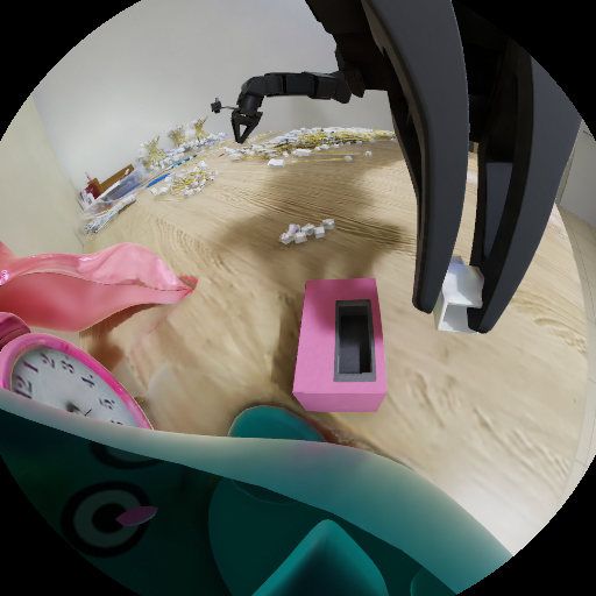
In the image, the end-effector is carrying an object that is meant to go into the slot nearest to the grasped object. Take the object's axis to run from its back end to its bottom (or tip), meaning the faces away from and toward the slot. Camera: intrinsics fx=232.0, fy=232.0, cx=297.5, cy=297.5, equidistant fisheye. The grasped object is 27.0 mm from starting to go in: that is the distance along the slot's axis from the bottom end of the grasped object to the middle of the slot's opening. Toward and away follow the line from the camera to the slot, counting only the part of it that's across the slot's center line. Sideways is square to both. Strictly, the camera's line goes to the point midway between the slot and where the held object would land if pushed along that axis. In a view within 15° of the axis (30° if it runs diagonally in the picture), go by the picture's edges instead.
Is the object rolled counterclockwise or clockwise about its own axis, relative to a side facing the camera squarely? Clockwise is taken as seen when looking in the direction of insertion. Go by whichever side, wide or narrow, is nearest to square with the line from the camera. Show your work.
Across its bottom, its midline runs from (430, 297) to (466, 301)
Square to the camera, that would run from (430, 294) to (466, 304)
So it's rolled about 17° counterclockwise
Final answer: Counterclockwise
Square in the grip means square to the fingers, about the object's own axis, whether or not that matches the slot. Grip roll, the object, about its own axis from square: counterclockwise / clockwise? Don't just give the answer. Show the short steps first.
Across its bottom, its midline runs from (430, 297) to (466, 301)
Square in the fingers, that would run from (430, 295) to (466, 303)
So it's rolled about 8° counterclockwise
Final answer: Counterclockwise
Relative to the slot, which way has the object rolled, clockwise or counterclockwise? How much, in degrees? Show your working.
Across its bottom, its midline runs from (430, 297) to (466, 301)
Matched to the slot, that would run from (431, 299) to (465, 299)
So it's rolled about 13° clockwise
Final answer: Clockwise, 13°
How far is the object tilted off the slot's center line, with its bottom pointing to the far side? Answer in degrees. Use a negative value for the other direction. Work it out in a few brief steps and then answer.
Bottom at (448, 299)
10 mm back along its center line: (456, 262)
If it were straight, that would be at (460, 270)
The difference has a component of 8.7 px to the far side
At about 2.91 px/mm, that's 8.7 / 2.91 = 3.0 mm
Its back end leans asin(3.0 / 10) = 17° that way, so its bottom points to the near side
Final answer: -17
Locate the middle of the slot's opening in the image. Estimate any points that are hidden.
(354, 336)
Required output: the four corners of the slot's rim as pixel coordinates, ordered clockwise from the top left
(338, 306), (368, 305), (372, 372), (337, 373)
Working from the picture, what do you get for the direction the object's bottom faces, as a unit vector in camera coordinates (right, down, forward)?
[0.11, 0.84, 0.53]
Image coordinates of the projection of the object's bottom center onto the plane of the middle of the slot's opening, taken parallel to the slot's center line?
(423, 349)
